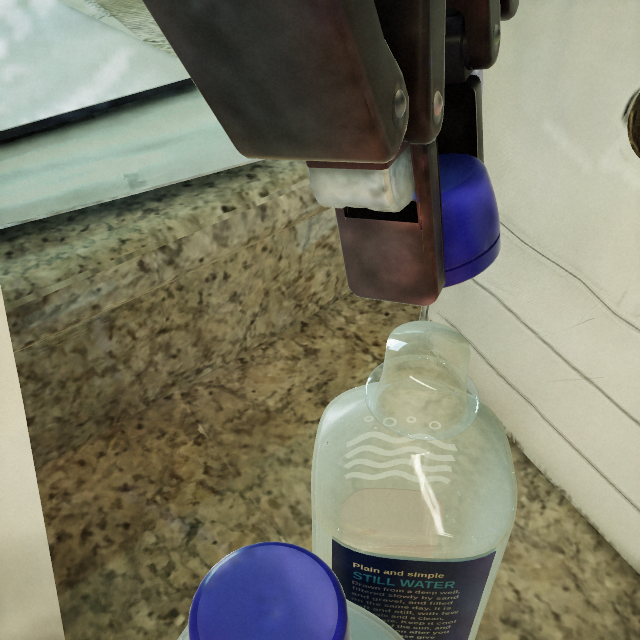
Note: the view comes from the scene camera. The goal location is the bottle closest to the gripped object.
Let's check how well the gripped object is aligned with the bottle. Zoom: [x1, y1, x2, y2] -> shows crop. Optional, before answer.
[310, 160, 570, 420]
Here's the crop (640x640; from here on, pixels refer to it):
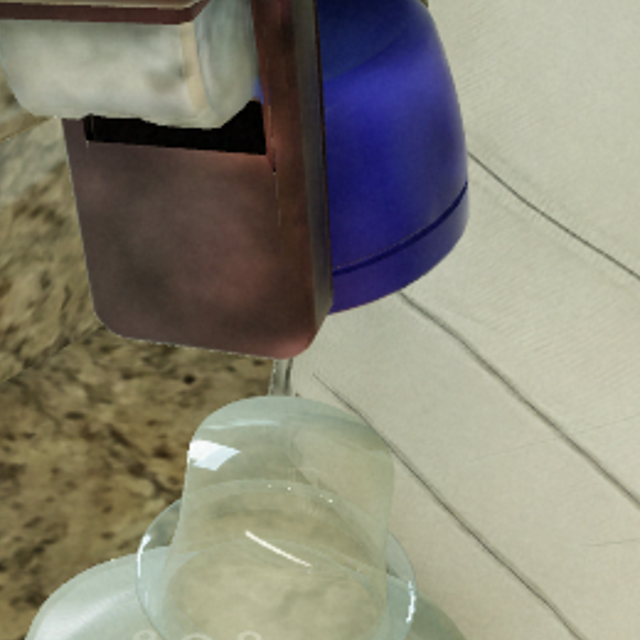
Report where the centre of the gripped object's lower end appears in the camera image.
(324, 245)
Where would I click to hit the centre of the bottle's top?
(290, 462)
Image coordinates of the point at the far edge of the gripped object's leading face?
(337, 177)
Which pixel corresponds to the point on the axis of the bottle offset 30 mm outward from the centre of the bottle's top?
(321, 239)
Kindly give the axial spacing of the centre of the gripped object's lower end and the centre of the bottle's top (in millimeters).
29.7
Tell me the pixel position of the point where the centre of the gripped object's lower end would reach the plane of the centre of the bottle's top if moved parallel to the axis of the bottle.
(293, 465)
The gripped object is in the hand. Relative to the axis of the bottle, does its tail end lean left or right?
left
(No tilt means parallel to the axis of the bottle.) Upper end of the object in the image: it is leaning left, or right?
left
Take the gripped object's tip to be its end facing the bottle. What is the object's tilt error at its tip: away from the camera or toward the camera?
The tip is off by 4° toward the camera.
